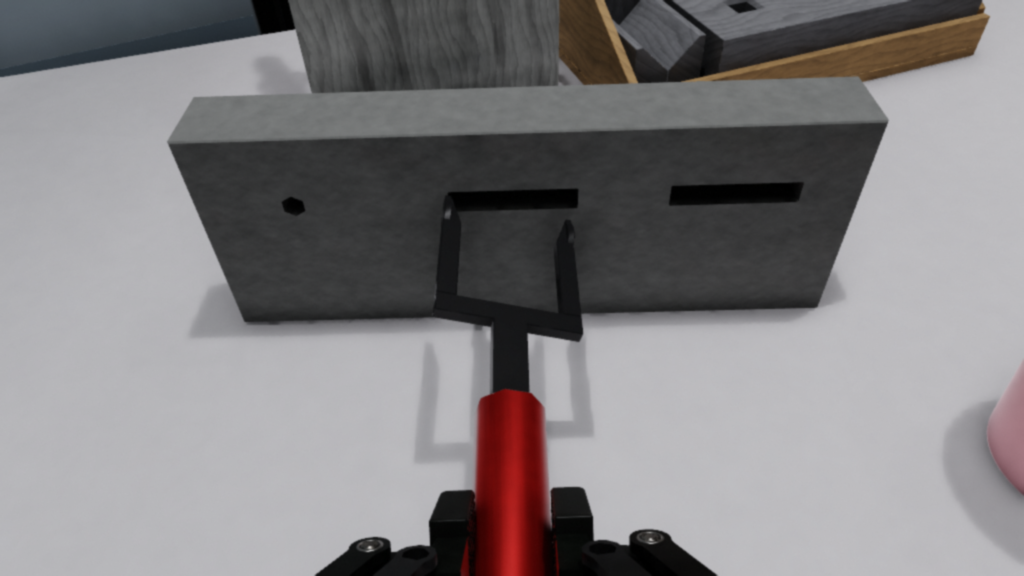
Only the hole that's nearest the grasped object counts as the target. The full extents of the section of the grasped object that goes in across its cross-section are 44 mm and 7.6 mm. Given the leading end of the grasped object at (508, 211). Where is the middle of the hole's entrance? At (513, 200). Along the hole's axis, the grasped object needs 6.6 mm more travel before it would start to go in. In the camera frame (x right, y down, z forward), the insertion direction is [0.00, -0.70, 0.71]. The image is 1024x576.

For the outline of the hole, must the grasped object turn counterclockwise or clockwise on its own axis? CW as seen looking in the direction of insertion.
Counterclockwise

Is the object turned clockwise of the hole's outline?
Yes.

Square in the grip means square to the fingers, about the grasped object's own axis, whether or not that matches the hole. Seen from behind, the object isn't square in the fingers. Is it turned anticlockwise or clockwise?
clockwise

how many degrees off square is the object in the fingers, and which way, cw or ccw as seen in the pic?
17° cw

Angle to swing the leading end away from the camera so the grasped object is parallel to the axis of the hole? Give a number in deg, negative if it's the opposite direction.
-1

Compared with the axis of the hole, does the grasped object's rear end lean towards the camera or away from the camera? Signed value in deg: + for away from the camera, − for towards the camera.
-1

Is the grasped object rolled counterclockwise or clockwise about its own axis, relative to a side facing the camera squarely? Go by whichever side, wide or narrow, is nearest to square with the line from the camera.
Clockwise

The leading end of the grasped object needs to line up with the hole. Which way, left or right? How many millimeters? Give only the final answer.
Right, 1.8 mm

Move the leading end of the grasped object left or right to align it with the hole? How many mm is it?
Right, 1.8 mm

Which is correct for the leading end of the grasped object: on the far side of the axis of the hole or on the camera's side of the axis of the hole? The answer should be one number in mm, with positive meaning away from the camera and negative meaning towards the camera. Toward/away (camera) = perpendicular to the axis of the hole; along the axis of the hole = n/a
-0.1

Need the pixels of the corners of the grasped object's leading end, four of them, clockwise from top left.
(445, 194), (571, 219), (567, 229), (443, 204)

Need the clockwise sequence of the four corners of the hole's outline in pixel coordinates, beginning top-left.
(447, 192), (578, 188), (577, 208), (449, 211)

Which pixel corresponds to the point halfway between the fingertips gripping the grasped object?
(514, 530)

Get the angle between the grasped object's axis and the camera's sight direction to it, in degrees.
38°

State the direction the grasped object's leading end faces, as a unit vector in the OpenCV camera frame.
[-0.01, -0.69, 0.72]

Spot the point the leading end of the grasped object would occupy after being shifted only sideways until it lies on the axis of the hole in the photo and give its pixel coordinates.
(513, 212)

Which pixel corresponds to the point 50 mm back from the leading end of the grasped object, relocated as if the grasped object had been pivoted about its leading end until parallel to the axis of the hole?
(508, 319)

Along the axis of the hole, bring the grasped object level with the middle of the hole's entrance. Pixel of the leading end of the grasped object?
(508, 200)

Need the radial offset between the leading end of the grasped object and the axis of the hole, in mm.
1.8 mm
